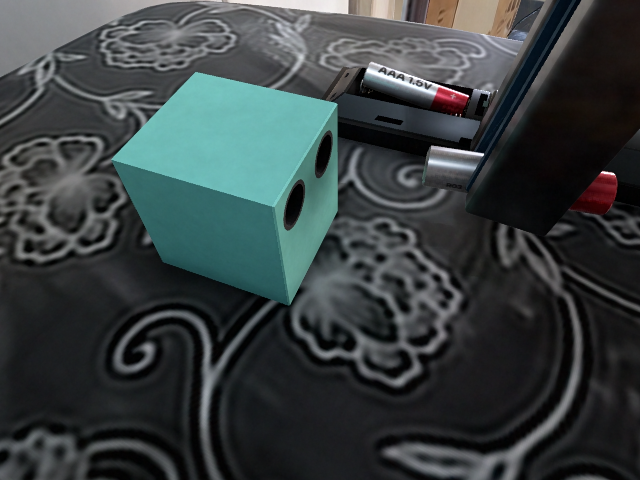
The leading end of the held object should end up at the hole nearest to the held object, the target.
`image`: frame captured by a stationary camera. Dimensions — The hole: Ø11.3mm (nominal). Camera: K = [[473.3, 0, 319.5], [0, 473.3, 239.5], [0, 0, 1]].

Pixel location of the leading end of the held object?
[424, 165]
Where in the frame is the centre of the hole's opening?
[324, 154]
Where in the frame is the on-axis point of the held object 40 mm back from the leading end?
[593, 192]
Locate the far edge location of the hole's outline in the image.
[329, 155]
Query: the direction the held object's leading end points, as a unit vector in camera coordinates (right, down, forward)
[-0.97, -0.19, 0.18]
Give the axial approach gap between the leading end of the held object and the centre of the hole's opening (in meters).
0.028 m
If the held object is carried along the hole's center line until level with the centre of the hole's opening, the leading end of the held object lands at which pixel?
[322, 140]
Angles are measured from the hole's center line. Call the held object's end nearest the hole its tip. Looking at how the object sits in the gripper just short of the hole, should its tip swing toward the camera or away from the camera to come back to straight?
Its tip should swing 5.2° away from the camera.
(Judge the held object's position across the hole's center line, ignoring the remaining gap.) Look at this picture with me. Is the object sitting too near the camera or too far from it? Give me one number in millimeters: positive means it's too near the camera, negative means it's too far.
+5 mm
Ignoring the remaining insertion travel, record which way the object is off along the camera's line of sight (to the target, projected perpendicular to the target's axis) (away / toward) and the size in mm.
Toward, 5 mm
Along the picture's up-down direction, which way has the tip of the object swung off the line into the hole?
Downward
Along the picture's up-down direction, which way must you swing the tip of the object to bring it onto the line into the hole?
Upward
